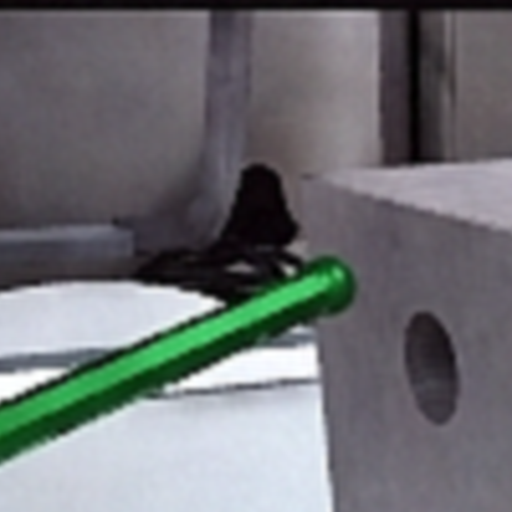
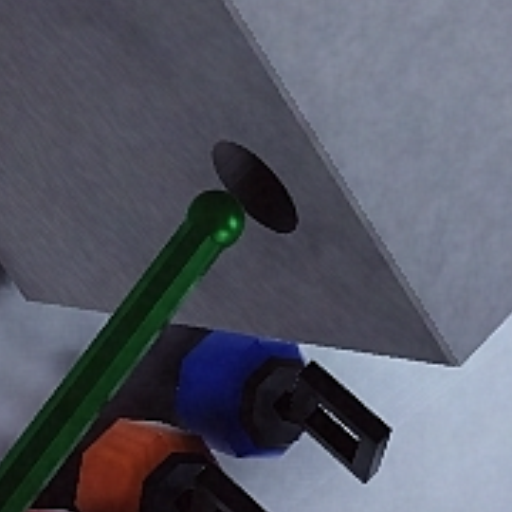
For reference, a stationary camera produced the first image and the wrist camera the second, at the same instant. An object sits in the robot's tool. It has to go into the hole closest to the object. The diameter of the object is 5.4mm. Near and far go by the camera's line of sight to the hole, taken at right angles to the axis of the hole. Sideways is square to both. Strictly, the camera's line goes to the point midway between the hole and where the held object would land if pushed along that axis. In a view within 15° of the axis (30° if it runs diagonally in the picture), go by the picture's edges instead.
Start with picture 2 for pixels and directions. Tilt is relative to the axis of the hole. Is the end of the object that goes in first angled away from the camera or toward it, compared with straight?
toward
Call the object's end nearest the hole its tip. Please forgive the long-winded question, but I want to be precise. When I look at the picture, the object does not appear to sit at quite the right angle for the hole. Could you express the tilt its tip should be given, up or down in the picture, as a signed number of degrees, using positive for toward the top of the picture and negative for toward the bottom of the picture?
-11°
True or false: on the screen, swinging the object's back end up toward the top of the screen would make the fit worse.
False
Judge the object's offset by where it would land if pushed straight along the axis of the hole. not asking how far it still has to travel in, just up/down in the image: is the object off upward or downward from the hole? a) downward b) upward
b
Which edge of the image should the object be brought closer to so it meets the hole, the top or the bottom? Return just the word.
bottom
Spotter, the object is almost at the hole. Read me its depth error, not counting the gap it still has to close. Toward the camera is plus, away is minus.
+10 mm
